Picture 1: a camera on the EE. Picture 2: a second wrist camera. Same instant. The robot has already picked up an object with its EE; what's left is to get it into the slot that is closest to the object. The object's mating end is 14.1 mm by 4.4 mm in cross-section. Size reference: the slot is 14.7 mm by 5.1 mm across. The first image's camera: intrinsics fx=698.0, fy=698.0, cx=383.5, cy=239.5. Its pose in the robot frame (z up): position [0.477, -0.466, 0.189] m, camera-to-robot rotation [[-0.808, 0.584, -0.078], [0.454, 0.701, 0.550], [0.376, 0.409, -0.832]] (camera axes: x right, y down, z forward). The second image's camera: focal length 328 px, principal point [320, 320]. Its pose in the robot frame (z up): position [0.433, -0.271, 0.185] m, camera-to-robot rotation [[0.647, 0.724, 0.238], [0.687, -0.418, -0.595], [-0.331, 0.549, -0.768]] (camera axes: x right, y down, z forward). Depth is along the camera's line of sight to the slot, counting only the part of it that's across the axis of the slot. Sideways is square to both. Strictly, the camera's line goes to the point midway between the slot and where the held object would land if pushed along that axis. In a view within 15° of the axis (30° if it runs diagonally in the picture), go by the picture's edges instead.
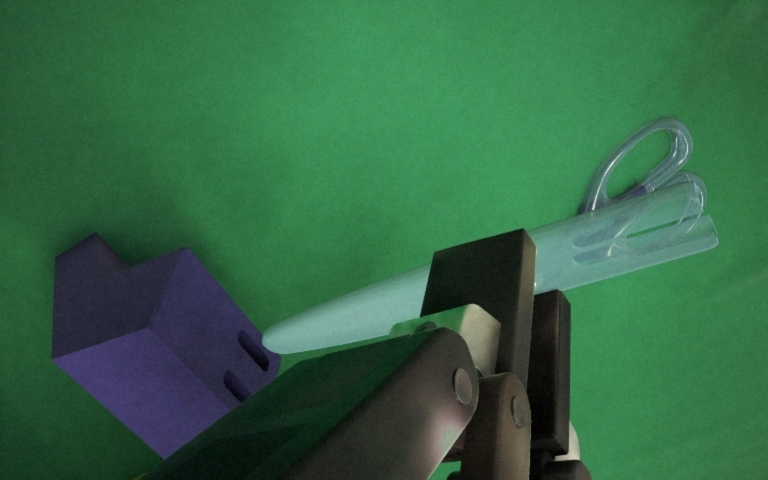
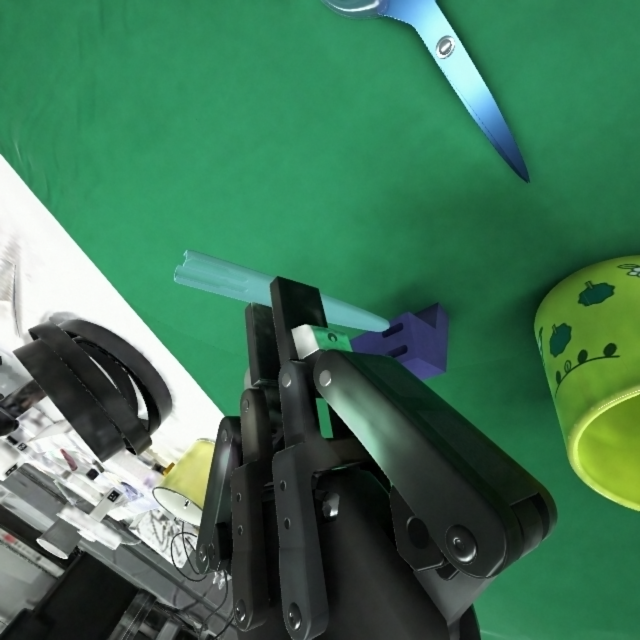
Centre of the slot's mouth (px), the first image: [253, 350]
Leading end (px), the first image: [265, 344]
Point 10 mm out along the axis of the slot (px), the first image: [284, 341]
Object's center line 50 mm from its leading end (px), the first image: [422, 297]
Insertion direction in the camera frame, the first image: [-0.89, 0.30, 0.35]
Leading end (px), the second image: [387, 327]
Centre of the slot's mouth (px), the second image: [392, 330]
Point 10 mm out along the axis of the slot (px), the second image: [381, 324]
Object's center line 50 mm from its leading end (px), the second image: [318, 306]
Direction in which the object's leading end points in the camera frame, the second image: [0.78, 0.21, 0.59]
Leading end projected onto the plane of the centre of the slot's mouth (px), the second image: [391, 329]
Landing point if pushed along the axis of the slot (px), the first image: [253, 347]

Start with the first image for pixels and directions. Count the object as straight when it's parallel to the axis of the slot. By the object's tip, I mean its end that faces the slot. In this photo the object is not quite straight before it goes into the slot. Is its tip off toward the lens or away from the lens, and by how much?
Away from the lens, 9°

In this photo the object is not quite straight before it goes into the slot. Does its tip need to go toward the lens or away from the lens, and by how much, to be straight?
Toward the lens, 9°

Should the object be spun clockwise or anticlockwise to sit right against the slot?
clockwise
